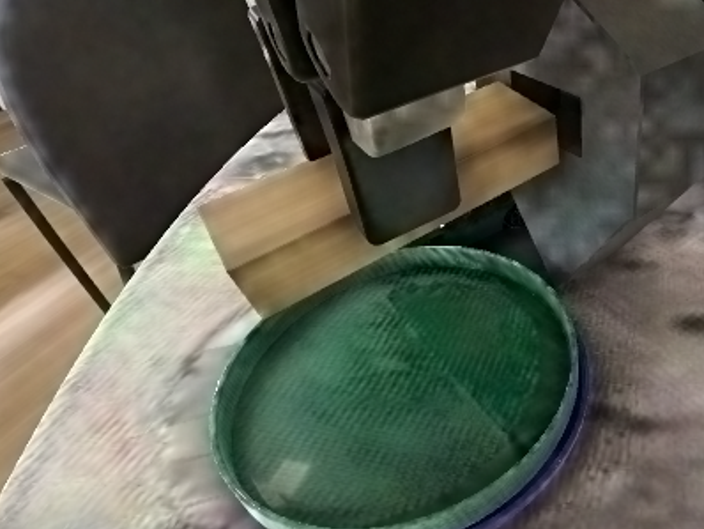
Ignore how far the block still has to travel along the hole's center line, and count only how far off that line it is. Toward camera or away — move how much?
6.3 mm toward the camera.
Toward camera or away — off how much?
6.3 mm away from the camera.
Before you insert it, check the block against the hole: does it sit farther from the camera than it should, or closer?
Farther
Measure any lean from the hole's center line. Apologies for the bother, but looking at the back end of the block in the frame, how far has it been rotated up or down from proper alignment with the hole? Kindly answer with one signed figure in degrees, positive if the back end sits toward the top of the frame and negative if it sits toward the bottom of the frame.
-2.1°
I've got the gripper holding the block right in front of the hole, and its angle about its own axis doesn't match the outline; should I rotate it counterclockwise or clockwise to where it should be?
Rotate it 3.0° counterclockwise.
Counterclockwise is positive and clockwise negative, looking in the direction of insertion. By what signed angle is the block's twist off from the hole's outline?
-3.0°
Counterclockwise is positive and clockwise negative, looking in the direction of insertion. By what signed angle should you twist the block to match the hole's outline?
+3.0°
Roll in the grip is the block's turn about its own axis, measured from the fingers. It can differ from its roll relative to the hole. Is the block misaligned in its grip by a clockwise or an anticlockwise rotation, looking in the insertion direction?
Anticlockwise
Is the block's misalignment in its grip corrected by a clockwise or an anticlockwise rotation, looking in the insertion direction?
Clockwise
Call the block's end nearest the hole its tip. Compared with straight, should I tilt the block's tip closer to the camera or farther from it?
Farther from the camera.
